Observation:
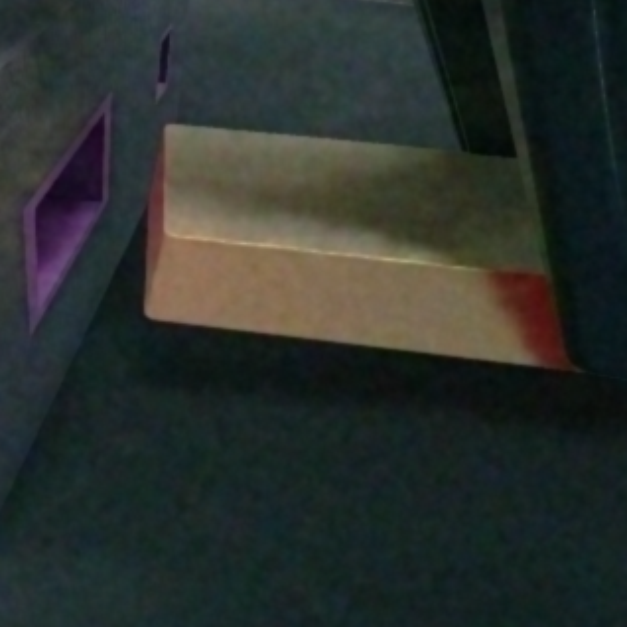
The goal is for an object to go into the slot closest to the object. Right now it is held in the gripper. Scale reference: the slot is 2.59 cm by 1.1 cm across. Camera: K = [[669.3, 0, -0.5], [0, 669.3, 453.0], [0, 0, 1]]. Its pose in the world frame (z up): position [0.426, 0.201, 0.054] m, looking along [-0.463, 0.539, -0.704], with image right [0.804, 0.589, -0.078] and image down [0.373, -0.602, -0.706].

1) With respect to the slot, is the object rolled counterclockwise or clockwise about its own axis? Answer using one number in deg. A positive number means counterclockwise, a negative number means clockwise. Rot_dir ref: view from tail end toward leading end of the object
2

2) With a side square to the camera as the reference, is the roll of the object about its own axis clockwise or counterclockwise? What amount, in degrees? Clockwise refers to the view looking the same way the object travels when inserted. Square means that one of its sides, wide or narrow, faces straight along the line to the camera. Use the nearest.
Counterclockwise, 28 degrees

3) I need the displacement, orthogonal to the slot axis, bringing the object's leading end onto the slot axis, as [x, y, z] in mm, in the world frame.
[0.0, -0.1, 0.4]

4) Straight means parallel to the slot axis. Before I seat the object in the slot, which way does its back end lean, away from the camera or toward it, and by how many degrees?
Away from the camera, by 13 degrees.

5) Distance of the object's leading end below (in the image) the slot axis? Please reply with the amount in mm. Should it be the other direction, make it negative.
0.3

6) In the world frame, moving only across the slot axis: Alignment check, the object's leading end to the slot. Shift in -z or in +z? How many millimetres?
+z, 0.4 mm

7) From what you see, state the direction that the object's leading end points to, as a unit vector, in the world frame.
[-0.89, -0.45, 0.11]

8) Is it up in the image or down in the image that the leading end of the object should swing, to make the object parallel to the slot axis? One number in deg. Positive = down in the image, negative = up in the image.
1

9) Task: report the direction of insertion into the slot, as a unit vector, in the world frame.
[-0.96, -0.27, 0.00]

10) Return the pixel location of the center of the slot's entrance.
(73, 204)

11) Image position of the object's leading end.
(154, 215)

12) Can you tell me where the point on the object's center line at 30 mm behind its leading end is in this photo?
(447, 246)

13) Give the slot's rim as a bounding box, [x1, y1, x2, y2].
[34, 110, 105, 310]

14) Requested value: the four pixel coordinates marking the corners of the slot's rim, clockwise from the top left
(105, 110), (102, 201), (38, 310), (34, 209)

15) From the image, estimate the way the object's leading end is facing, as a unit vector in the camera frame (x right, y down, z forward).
[-0.99, -0.14, 0.09]

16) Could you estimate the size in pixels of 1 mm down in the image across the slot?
9.7

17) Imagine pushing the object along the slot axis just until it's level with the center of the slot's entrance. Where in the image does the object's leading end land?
(74, 207)

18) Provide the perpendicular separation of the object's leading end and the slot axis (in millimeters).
0.4 mm
